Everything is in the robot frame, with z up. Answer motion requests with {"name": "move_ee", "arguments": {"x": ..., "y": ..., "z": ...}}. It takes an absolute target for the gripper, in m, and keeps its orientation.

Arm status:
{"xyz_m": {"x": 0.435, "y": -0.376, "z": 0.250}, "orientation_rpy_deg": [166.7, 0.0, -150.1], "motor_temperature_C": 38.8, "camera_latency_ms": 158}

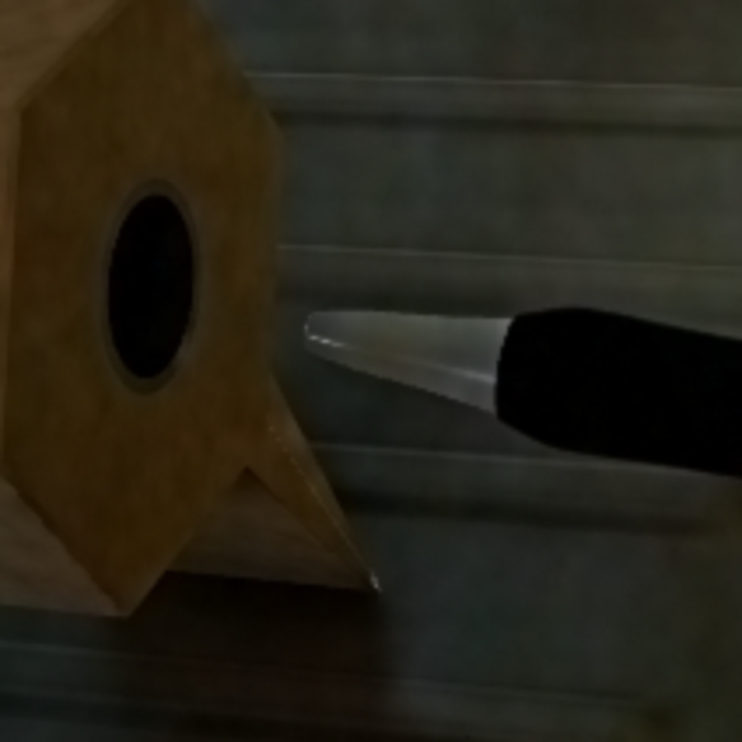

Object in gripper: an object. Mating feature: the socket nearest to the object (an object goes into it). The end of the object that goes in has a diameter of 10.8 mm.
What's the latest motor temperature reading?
38.8 C
